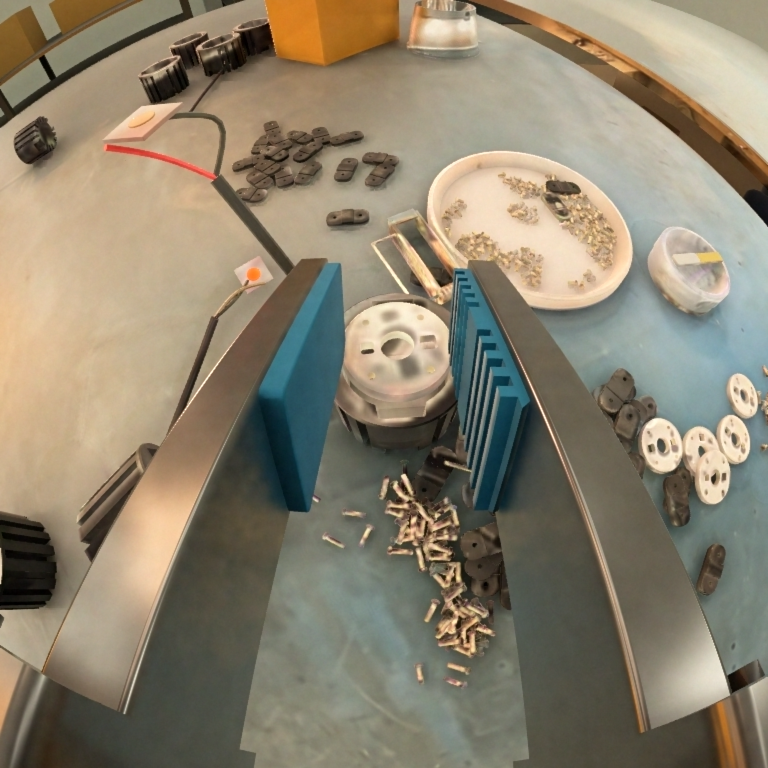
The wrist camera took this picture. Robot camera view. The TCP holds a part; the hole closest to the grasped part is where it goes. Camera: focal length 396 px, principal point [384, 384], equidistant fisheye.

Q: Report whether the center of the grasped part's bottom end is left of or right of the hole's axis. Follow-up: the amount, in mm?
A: 0 mm
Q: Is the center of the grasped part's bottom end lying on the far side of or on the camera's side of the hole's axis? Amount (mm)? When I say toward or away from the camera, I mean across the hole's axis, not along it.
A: Camera's side, 17 mm
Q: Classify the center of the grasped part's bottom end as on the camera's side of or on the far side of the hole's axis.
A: Camera's side
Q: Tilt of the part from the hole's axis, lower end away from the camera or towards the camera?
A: Towards
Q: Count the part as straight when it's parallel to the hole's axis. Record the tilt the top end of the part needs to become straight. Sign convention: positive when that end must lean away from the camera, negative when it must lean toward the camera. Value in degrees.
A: -5°
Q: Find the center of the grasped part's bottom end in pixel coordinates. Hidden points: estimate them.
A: [396, 351]
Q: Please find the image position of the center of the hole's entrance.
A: [396, 354]
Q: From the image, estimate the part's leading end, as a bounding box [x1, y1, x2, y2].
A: [341, 308, 452, 402]
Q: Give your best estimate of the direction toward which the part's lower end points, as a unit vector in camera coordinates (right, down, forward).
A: [0.03, 0.47, 0.88]
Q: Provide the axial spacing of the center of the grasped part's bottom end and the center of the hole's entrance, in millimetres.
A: 36 mm
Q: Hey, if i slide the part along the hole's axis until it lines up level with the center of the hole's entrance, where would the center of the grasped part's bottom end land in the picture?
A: [397, 403]
